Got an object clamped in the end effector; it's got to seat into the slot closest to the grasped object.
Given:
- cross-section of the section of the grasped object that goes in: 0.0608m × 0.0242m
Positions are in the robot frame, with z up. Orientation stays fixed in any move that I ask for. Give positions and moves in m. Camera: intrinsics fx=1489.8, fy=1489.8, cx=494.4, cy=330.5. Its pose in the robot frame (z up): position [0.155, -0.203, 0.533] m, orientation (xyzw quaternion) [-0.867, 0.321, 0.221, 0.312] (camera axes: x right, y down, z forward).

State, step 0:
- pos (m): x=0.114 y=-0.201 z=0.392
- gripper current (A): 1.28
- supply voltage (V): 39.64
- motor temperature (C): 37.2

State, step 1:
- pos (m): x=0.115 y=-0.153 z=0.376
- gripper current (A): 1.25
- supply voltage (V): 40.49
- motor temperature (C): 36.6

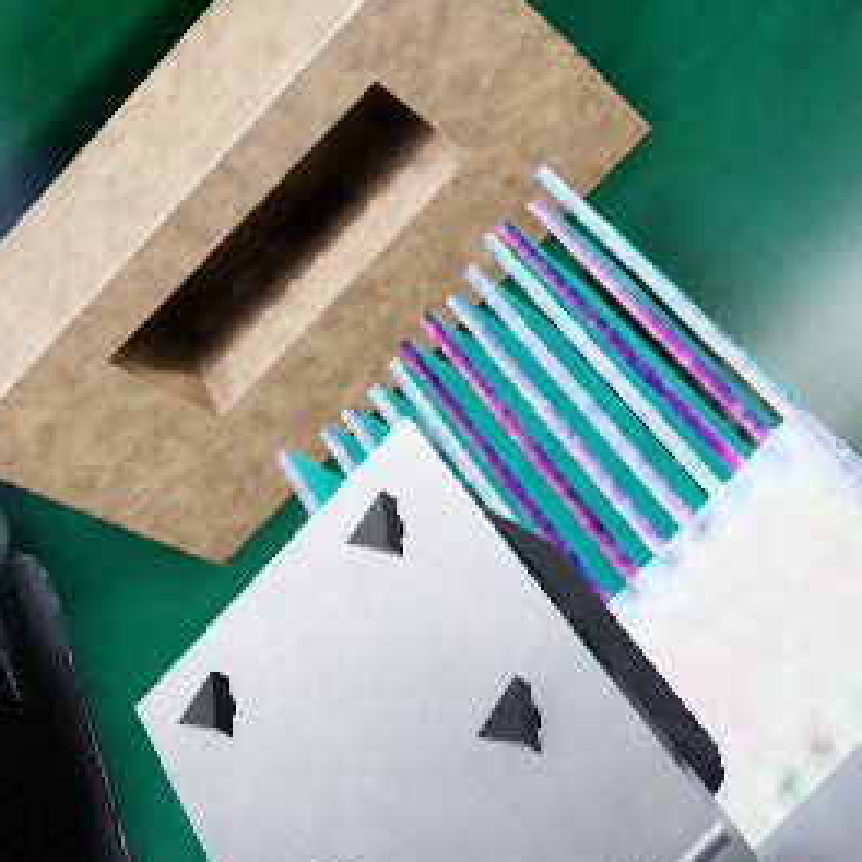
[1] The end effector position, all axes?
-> x=0.115 y=-0.153 z=0.376
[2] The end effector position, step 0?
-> x=0.114 y=-0.201 z=0.392
